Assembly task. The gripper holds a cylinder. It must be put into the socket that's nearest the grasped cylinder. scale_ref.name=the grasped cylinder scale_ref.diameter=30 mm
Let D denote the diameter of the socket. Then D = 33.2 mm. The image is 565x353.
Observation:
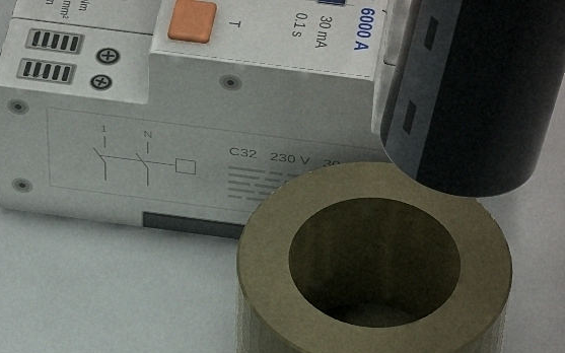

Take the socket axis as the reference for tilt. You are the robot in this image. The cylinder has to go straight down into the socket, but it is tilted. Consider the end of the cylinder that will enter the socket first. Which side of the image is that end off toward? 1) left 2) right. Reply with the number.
1
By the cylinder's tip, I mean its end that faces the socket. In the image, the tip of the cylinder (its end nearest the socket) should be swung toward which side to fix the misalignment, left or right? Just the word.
right
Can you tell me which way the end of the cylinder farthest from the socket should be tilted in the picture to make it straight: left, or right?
Left
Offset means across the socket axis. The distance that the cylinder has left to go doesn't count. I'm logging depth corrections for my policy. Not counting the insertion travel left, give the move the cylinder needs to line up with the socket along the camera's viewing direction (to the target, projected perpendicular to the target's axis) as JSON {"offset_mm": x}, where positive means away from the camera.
{"offset_mm": -3}
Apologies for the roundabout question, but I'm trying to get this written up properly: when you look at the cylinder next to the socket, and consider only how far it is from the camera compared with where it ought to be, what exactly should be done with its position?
Move it closer to the camera
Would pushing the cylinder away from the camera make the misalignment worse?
Yes
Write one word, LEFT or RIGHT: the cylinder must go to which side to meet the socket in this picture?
LEFT
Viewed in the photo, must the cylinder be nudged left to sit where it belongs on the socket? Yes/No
Yes
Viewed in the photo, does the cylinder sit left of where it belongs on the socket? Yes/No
No
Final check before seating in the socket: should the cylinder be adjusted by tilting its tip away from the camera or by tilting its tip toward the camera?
It should be adjusted by tilting its tip 8.8° away from the camera.
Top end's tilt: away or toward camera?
away
